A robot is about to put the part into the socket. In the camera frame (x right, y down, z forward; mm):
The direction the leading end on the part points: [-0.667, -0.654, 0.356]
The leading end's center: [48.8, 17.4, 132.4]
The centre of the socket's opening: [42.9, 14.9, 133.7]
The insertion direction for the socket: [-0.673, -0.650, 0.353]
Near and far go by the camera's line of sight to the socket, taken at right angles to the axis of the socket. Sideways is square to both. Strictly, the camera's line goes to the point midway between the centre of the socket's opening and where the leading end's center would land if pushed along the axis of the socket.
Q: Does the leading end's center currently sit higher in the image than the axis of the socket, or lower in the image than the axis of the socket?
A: Higher
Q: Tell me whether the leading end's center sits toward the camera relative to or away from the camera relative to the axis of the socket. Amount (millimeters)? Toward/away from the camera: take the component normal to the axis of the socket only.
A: Away, 1 mm
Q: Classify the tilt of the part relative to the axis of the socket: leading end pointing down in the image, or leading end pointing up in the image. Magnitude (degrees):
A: Up, 0.4°
